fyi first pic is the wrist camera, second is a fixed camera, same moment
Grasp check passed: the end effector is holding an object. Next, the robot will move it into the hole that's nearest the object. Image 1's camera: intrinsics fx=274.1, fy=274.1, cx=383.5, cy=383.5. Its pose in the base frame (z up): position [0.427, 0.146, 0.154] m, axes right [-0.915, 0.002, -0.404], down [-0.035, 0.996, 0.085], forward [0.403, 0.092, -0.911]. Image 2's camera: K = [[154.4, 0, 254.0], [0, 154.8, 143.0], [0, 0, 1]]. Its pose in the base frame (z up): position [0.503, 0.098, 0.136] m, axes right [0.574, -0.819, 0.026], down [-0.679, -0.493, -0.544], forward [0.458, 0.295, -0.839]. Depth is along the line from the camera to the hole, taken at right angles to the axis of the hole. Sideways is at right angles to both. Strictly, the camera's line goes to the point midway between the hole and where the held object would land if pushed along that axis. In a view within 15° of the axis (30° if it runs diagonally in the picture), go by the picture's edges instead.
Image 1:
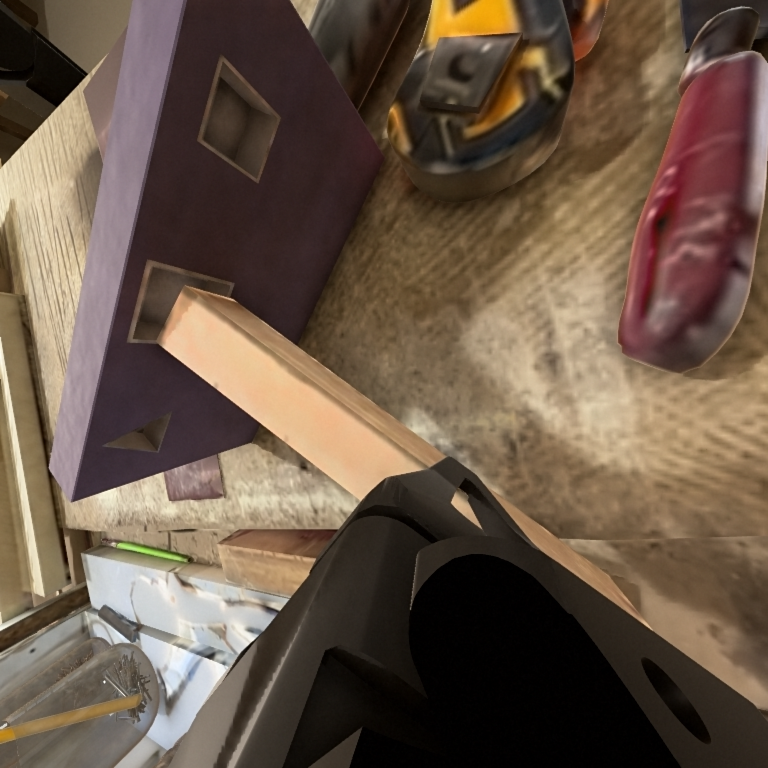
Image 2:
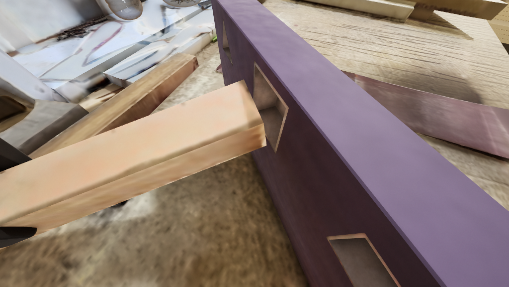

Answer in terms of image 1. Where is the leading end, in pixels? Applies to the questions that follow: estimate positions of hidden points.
(197, 318)
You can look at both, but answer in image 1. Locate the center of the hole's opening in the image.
(185, 310)
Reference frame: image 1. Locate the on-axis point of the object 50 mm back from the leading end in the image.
(286, 385)
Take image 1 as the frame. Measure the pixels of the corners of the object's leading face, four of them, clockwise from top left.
(184, 285), (233, 299), (208, 344), (155, 341)
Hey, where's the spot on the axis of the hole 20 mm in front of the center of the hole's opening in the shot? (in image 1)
(212, 334)
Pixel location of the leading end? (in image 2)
(256, 115)
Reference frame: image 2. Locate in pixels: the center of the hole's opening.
(265, 110)
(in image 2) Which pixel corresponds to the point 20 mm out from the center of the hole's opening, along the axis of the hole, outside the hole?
(228, 120)
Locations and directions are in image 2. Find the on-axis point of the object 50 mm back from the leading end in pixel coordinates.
(166, 149)
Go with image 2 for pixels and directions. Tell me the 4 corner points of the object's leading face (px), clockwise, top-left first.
(243, 79), (263, 123), (266, 145), (251, 110)
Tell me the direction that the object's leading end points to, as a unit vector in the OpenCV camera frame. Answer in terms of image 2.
[0.93, -0.36, 0.02]
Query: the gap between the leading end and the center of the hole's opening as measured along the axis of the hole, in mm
4.7 mm
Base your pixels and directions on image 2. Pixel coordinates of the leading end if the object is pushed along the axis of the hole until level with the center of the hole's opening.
(264, 112)
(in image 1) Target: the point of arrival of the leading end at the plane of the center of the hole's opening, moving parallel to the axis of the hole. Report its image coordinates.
(191, 313)
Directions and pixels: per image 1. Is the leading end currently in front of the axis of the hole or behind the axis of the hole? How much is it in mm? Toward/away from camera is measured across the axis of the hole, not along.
Behind, 2.9 mm
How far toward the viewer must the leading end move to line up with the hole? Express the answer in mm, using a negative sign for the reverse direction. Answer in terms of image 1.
2.9
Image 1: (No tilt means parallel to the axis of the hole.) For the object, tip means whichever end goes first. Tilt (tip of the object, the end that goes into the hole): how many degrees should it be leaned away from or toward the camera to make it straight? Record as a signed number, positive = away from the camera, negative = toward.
11°
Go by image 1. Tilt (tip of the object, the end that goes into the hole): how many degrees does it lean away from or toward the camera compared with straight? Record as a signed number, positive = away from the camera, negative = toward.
-11°
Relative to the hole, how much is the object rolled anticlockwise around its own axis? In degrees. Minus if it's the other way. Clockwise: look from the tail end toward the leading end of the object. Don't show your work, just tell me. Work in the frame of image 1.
-8
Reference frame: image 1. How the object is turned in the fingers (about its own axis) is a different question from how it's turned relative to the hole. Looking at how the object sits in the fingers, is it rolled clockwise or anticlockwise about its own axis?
Clockwise
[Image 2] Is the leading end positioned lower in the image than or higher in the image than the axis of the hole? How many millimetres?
Lower, 1.1 mm
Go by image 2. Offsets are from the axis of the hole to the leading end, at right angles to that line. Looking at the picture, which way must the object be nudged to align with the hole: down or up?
Up
